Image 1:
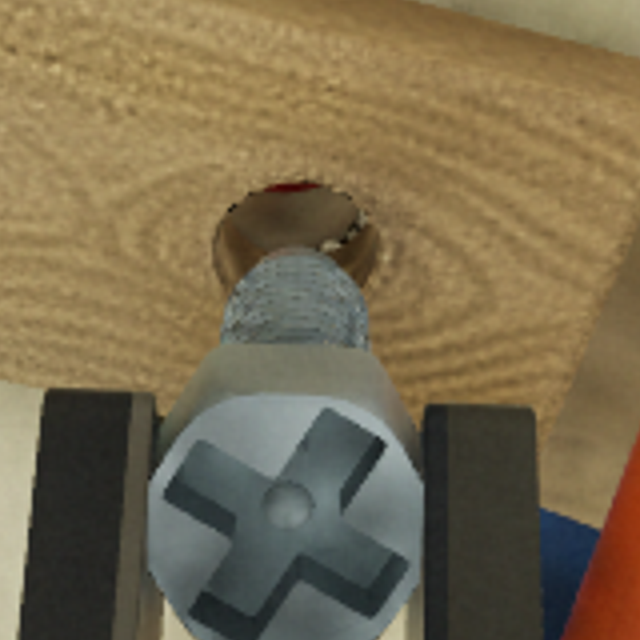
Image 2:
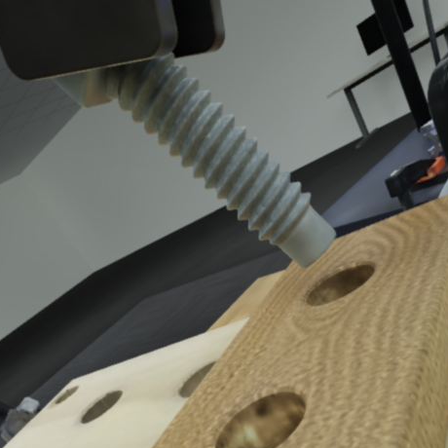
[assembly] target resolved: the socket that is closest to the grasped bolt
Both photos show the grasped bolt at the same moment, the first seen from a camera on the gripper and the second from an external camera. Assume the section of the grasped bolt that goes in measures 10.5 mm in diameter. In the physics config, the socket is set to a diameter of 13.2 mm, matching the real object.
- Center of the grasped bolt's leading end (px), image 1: (297, 294)
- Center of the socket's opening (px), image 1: (297, 253)
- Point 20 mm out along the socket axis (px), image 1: (294, 396)
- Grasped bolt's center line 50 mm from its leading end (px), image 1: (287, 517)
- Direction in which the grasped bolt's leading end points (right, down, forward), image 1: [0.01, -0.31, 0.95]
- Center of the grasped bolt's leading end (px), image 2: (320, 251)
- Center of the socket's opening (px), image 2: (338, 283)
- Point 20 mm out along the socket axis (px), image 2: (285, 179)
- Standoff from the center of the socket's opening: 6.7 mm
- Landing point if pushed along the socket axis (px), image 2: (336, 283)
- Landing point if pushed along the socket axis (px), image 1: (298, 250)
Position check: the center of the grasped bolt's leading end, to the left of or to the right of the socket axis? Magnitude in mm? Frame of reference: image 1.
Right, 0.1 mm
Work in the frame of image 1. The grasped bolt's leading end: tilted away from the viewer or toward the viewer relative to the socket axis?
Away
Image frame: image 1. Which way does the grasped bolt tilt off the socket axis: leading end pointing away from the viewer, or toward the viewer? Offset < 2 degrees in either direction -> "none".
Away
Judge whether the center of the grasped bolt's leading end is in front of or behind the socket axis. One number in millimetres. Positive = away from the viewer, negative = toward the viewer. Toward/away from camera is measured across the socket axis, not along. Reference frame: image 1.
-0.4
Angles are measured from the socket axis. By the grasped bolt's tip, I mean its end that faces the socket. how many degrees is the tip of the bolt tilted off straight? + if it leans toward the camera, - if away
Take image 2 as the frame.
+4°
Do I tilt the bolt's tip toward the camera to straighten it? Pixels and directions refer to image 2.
No.
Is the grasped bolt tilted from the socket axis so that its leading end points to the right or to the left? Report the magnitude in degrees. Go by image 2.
Right, 18 degrees
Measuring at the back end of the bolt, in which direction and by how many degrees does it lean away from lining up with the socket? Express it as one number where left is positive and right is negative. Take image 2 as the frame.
+18°
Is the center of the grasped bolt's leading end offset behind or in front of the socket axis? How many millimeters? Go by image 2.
Behind, 0.2 mm
